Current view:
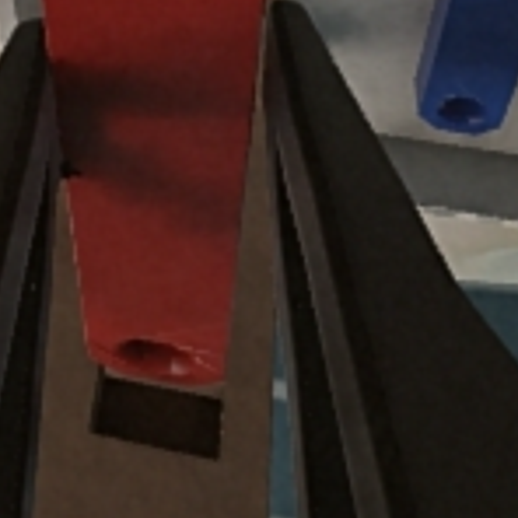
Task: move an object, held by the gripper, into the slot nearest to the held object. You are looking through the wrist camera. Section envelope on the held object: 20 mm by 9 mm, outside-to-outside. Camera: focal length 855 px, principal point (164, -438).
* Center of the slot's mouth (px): (157, 403)
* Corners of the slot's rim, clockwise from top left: (101, 349), (225, 374), (218, 461), (87, 432)
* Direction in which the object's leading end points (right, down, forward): [0.00, 0.85, 0.53]
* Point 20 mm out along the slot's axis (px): (156, 356)
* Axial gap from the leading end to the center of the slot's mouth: 2.6 cm
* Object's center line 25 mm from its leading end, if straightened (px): (158, 268)
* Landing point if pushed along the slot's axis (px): (161, 405)

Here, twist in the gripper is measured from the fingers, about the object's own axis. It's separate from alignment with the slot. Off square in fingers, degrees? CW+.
+9°

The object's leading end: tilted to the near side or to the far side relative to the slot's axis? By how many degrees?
2° to the far side

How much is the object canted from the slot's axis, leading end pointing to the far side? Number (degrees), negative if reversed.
2

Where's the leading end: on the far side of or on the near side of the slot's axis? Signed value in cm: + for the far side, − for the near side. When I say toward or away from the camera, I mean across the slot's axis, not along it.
0.0

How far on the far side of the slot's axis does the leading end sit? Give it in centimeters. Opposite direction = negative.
0.0

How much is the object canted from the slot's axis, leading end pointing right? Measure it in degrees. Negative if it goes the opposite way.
0
